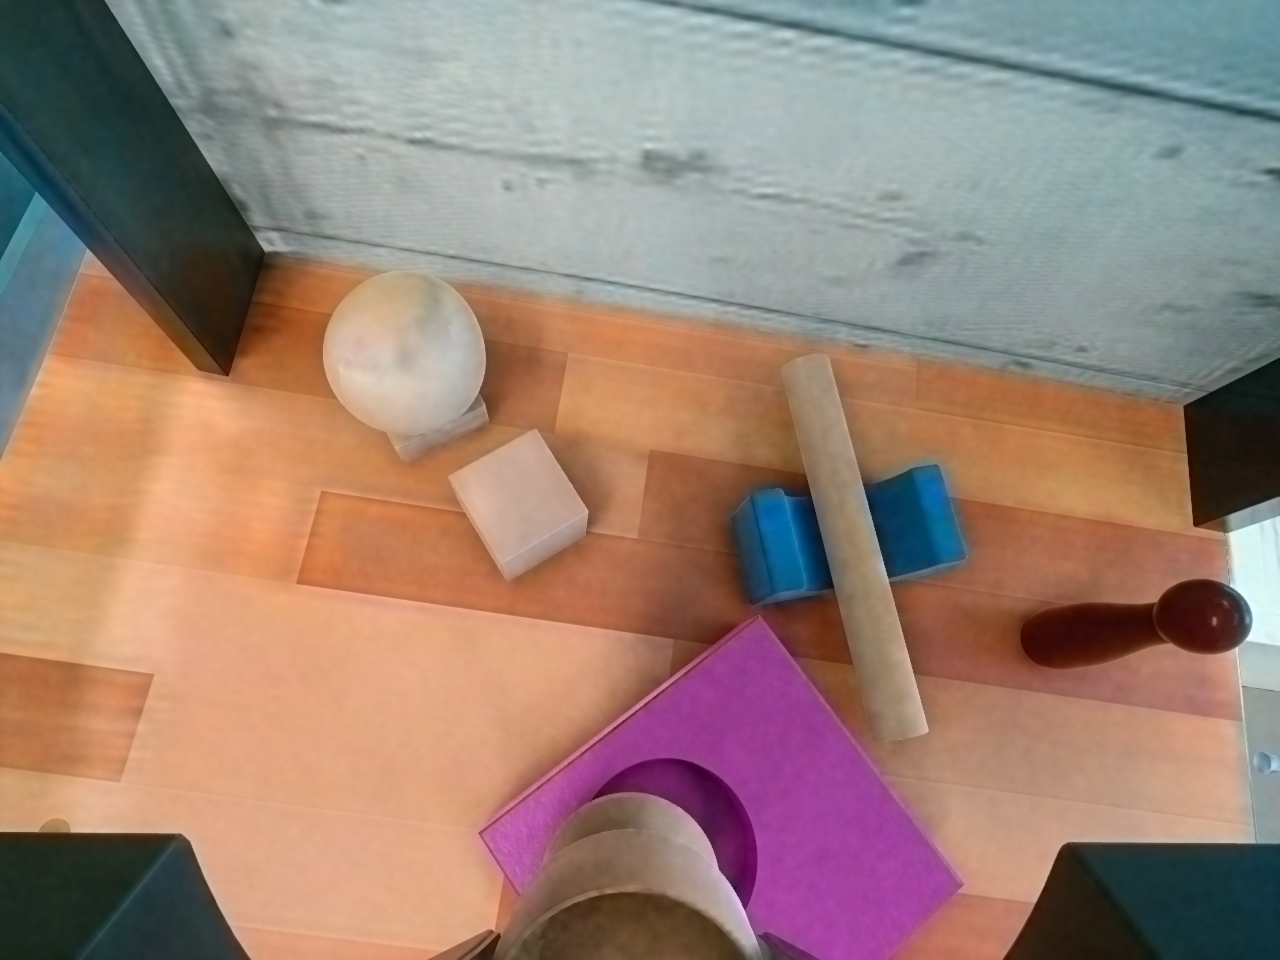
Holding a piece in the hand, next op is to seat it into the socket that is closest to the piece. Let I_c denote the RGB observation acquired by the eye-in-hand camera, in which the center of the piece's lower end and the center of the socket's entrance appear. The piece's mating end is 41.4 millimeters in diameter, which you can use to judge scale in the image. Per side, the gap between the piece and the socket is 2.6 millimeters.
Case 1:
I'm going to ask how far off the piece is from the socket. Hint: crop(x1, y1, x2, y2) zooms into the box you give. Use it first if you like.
crop(440, 550, 850, 960)
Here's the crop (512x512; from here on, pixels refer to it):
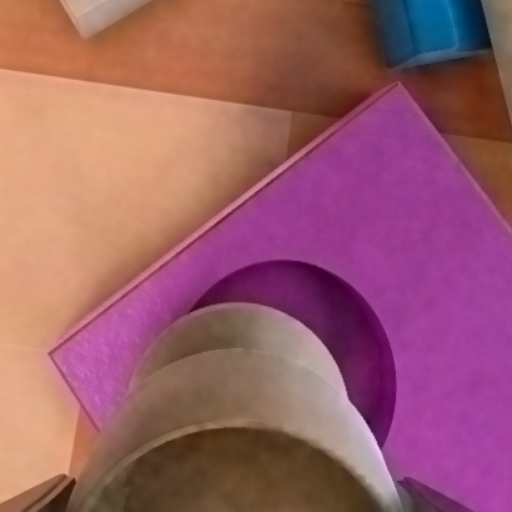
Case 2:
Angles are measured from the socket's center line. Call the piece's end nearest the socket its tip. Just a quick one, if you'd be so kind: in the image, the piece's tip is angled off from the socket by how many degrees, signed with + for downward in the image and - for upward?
-12°
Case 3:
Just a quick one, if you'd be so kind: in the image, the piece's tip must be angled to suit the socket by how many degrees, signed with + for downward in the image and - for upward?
+12°
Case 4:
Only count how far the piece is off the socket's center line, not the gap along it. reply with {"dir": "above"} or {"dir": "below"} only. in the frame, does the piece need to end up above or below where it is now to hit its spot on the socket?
{"dir": "above"}
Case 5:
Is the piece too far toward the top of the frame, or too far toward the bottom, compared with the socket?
Too far toward the bottom
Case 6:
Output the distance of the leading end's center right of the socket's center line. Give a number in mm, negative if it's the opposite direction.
-10.4
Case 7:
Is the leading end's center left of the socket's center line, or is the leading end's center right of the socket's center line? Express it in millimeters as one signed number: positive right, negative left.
-10.4
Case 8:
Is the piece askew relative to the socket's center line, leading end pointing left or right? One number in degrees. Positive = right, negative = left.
5
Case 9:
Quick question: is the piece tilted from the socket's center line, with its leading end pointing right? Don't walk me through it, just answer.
Yes
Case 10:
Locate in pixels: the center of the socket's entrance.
(282, 382)
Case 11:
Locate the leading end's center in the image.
(236, 413)
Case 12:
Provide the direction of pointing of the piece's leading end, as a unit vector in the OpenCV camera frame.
[-0.01, 0.08, 1.00]
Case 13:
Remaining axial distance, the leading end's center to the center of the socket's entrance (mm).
Can't tell exactly from nearly end-on: about 0 to 23 mm. A look from the side would settle it.
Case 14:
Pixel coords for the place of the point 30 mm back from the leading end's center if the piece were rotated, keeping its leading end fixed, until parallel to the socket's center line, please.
(252, 453)
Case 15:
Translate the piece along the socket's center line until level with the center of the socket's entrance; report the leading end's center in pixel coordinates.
(231, 398)
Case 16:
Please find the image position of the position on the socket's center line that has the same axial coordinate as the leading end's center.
(292, 396)
